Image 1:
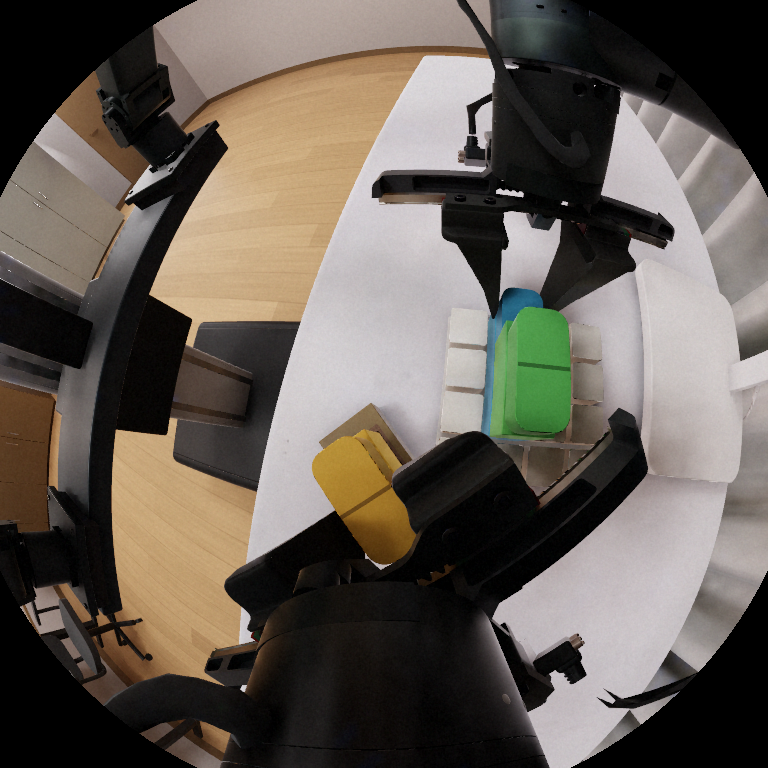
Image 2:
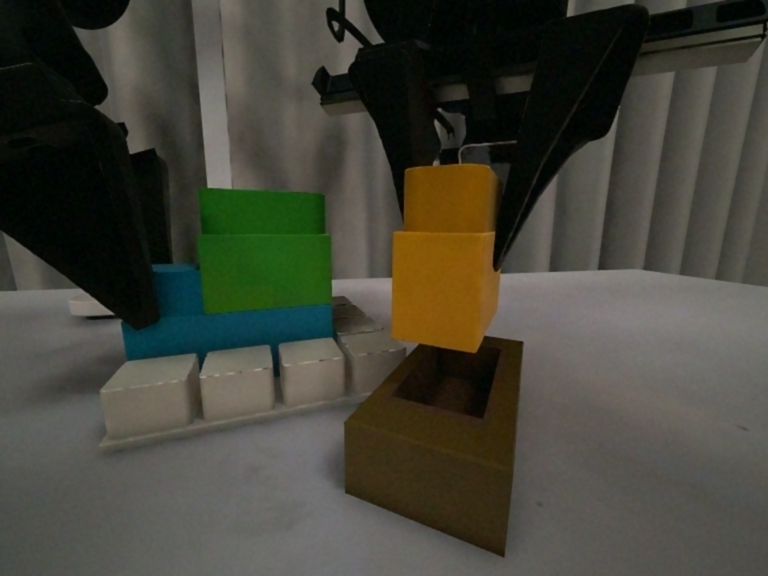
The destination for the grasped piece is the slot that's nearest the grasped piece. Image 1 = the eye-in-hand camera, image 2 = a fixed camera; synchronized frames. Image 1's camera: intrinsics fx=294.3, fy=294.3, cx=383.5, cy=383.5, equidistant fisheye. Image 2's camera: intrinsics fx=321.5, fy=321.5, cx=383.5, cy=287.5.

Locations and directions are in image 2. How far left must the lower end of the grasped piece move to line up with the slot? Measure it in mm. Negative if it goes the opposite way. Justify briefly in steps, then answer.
Leading end at (452, 321), slot at (454, 368)
Gap along the axis ≈ 19.3 mm
Pushed straight in, it lands at (449, 364)
Its miss has a component of 5.2 px left
Scale that way ≈ 2.42 px/mm
Offset = 5.2 / 2.42 = 2.1 mm
=> -2.1
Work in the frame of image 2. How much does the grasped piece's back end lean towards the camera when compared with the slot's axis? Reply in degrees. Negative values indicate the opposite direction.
0
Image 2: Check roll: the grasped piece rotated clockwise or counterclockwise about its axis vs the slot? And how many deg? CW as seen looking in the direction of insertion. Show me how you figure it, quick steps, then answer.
Across its leading end, its midline runs from (419, 316) to (489, 326)
Matched to the slot, that would run from (418, 316) to (489, 326)
So it's rolled about 1° clockwise
=> clockwise, 1°
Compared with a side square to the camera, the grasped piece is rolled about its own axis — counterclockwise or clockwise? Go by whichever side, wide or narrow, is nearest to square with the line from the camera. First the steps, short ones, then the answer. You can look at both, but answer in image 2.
Across its leading end, its midline runs from (419, 316) to (489, 326)
Square to the camera, that would run from (417, 318) to (489, 324)
So it's rolled about 12° clockwise
=> clockwise
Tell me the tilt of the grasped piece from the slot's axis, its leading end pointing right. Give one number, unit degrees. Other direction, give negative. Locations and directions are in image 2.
0
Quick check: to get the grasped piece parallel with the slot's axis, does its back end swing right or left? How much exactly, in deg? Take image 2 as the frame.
0°
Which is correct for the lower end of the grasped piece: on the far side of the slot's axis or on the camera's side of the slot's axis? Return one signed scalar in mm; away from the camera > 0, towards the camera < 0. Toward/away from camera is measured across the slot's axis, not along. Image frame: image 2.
3.6
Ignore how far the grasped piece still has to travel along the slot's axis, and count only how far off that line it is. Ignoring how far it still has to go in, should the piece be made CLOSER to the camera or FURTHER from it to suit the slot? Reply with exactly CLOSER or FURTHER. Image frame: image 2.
CLOSER
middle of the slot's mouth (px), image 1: (386, 480)
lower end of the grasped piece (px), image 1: (387, 485)
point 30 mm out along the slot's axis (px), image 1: (377, 486)
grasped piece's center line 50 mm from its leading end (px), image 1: (368, 499)
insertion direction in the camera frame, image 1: [0.18, 0.20, 0.96]
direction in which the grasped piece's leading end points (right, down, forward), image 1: [0.18, 0.21, 0.96]
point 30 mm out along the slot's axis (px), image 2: (459, 298)
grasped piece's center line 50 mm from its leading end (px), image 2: (459, 197)
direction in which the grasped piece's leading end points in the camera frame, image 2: [-0.01, 0.98, 0.20]
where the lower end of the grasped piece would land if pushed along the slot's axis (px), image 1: (392, 482)
